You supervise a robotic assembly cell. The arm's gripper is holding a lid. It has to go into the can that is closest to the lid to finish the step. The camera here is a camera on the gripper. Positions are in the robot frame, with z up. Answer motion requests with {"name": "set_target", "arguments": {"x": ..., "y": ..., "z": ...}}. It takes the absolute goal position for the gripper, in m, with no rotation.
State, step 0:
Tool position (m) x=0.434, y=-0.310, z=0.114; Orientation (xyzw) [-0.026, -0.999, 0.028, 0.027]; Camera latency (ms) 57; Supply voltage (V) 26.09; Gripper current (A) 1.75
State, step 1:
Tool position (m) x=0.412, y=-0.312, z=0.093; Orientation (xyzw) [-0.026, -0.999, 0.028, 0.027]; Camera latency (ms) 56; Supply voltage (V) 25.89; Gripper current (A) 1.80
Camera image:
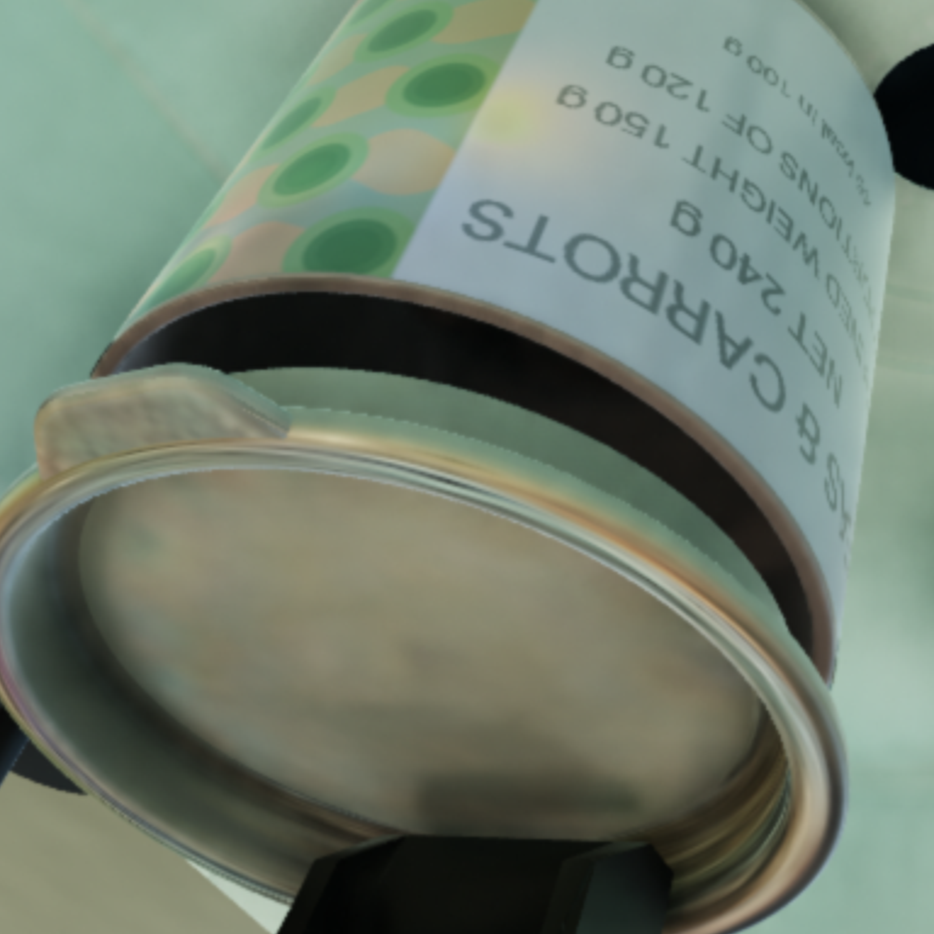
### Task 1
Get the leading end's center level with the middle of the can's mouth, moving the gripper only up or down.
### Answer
{"name": "set_target", "arguments": {"x": 0.412, "y": -0.312, "z": 0.088}}
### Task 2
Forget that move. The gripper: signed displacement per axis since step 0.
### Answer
x=-0.022, y=-0.002, z=-0.021
